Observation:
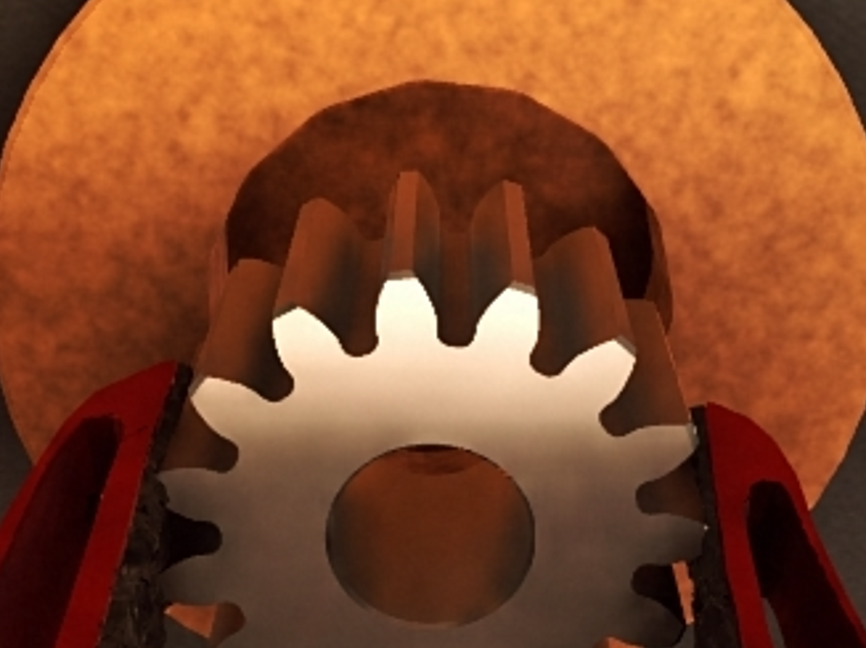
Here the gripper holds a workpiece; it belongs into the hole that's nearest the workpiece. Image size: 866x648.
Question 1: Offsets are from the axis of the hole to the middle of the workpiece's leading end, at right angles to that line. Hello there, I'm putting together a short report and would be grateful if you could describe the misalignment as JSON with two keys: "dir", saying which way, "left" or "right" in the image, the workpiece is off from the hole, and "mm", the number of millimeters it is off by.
{"dir": "left", "mm": 0.8}
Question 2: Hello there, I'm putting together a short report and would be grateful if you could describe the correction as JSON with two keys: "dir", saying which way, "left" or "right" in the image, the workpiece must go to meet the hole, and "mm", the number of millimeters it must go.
{"dir": "right", "mm": 0.8}
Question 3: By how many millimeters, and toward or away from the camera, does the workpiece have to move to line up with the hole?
3.3 mm toward the camera.
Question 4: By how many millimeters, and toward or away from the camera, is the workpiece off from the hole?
3.3 mm away from the camera.
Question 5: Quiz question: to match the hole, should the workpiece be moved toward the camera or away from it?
Toward it
